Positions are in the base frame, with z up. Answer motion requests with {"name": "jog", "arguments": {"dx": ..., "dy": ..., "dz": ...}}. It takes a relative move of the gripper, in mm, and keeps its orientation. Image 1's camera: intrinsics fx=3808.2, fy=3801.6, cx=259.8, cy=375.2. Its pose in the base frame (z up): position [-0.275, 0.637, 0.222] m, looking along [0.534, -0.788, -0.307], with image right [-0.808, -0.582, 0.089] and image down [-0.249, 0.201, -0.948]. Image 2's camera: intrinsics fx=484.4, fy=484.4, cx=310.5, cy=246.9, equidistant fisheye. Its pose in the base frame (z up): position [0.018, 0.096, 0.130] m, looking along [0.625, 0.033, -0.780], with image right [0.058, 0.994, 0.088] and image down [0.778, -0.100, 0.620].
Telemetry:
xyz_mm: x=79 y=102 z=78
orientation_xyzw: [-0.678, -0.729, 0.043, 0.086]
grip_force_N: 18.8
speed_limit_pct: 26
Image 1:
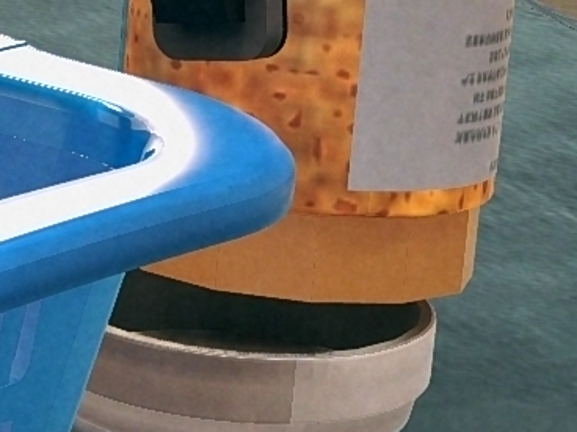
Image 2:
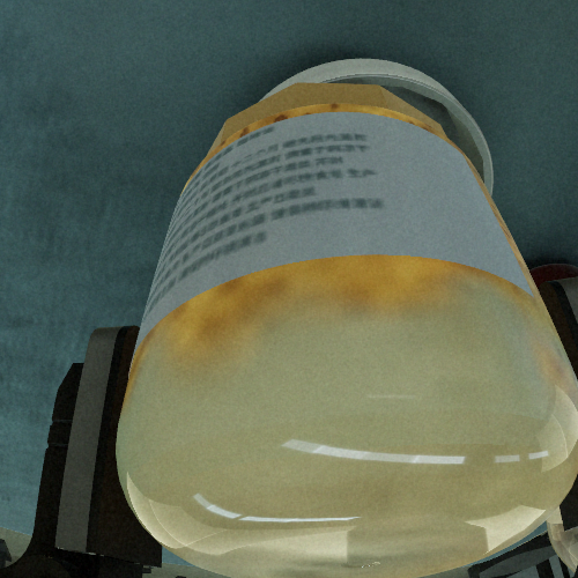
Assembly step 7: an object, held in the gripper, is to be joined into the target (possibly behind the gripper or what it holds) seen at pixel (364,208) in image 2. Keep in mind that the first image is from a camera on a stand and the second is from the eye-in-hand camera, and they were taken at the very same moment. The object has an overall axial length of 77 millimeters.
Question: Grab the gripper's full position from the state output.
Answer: x=79 y=102 z=78
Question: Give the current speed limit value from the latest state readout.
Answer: 26%
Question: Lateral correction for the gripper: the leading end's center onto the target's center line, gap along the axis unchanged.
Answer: {"name": "jog", "arguments": {"dx": 5, "dy": 9, "dz": 0}}
